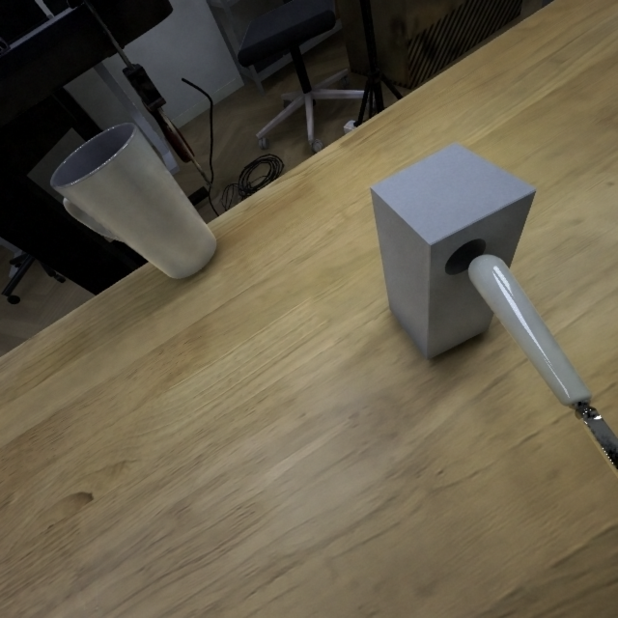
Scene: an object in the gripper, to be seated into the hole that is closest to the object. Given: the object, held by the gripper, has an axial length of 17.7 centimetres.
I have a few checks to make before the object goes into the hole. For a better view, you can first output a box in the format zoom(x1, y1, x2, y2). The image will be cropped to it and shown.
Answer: zoom(390, 210, 580, 400)
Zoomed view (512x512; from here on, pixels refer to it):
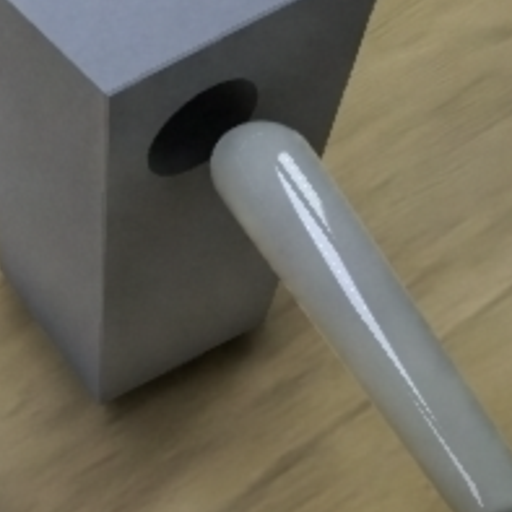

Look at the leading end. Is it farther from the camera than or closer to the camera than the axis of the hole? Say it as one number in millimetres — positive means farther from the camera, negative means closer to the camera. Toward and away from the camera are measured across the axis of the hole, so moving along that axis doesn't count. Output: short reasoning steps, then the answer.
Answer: Leading end at (236, 132), hole at (202, 129)
Gap along the axis ≈ 2.5 mm
Pushed straight in, it lands at (225, 122)
Its miss has a component of 10.8 px farther from the camera
Scale that way ≈ 3.21 px/mm
Offset = 10.8 / 3.21 = 3.4 mm
=> 3.4

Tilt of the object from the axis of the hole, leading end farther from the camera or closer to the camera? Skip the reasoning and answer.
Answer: Farther

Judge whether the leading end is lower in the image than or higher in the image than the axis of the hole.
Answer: Higher
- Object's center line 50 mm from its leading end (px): (445, 428)
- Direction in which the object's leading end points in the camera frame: [-0.18, -0.80, 0.57]
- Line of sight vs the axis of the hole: 61°
